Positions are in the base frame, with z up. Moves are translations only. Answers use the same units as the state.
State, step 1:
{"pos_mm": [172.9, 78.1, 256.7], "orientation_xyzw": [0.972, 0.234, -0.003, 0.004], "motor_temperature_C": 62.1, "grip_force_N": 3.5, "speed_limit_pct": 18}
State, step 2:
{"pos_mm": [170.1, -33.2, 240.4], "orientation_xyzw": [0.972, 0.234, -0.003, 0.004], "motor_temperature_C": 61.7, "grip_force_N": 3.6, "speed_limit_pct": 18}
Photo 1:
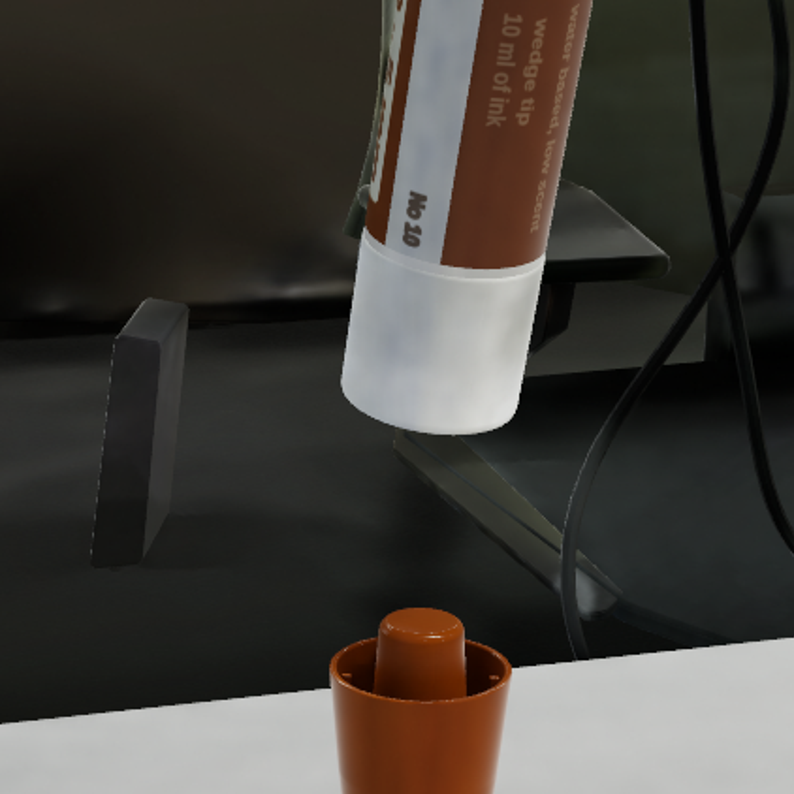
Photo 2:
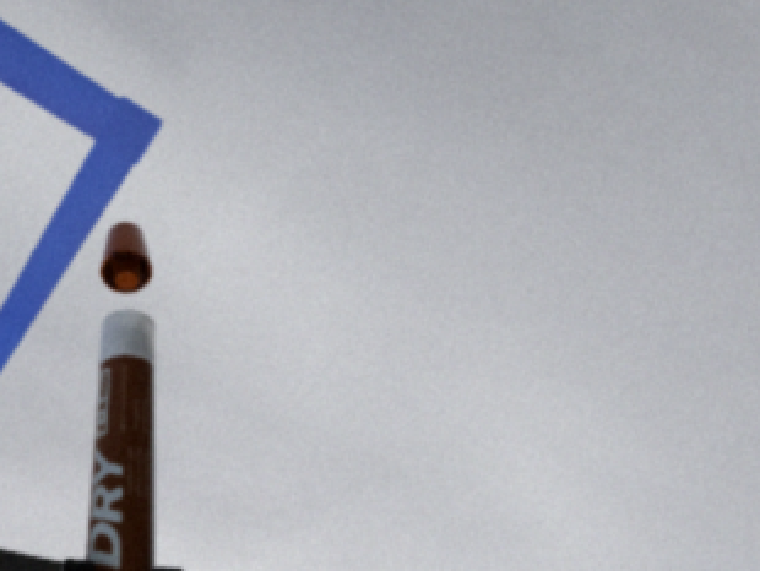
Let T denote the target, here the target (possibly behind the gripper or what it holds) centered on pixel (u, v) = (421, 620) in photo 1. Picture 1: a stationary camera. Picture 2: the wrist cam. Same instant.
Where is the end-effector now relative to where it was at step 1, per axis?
[-2.8, -111.3, -16.3]

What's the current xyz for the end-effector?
[170.1, -33.2, 240.4]

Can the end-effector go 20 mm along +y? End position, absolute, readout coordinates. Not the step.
[170.1, -13.2, 240.4]
